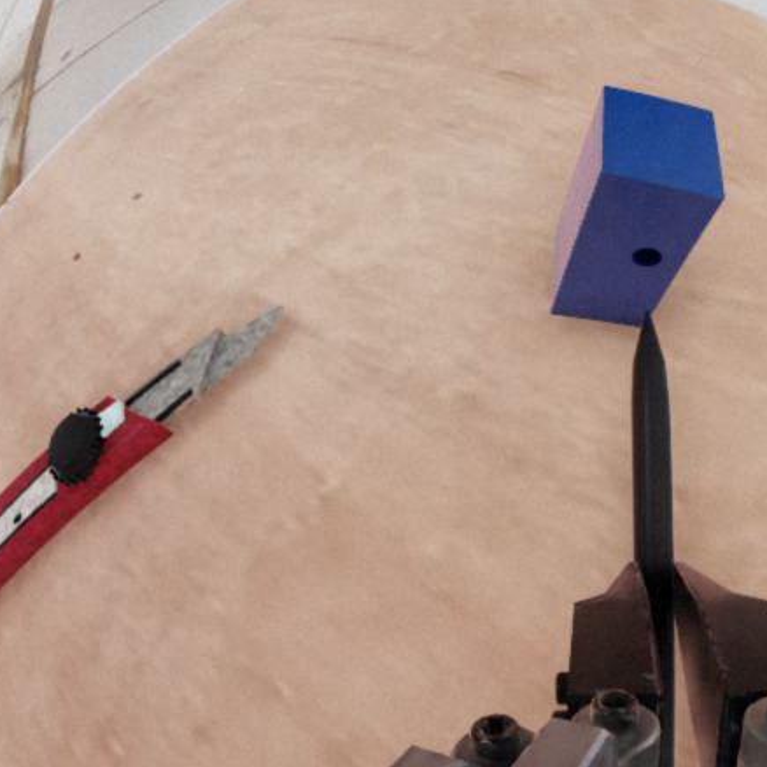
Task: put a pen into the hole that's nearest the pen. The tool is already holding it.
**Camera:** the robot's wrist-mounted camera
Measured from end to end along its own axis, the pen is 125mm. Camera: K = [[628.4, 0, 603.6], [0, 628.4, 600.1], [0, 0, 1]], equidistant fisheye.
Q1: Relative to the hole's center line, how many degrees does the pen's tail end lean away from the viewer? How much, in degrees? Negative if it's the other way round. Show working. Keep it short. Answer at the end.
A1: Leading end at [647, 310]
50 mm back along its center line: [652, 517]
If it were straight, that would be at [649, 511]
The difference has a component of 7.8 px away from the viewer
At about 1.31 px/mm, that's 7.8 / 1.31 = 6.0 mm
Its tail end leans asin(6.0 / 50) = 7° that way, so its leading end points toward the viewer
So: 7
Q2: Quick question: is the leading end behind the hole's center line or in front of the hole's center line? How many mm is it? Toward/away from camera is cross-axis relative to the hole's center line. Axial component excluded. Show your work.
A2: Leading end at [647, 310], hole at [646, 257]
Gap along the axis ≈ 15.2 mm
Pushed straight in, it lands at [646, 262]
Its miss has a component of 4.5 px away from the viewer
Scale that way ≈ 2.47 px/mm
Offset = 4.5 / 2.47 = 1.8 mm
So: 1.8 mm behind
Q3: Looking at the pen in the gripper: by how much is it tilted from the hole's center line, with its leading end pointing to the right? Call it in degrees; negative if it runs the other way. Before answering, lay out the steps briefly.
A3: Leading end at [647, 310]
50 mm back along its center line: [652, 517]
If it were straight, that would be at [649, 511]
The difference has a component of 3.3 px to the right
At about 4.71 px/mm, that's 3.3 / 4.71 = 0.7 mm
Its tail end leans asin(0.7 / 50) = 1° that way, so its leading end points to the left
So: -1
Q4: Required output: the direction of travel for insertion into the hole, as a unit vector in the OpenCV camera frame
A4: [0.01, -0.99, 0.14]
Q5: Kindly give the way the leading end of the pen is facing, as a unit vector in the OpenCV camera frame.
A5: [-0.01, -1.00, 0.03]
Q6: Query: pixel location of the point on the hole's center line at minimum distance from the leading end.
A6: [648, 306]
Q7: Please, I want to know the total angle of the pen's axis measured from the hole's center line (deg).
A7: 7
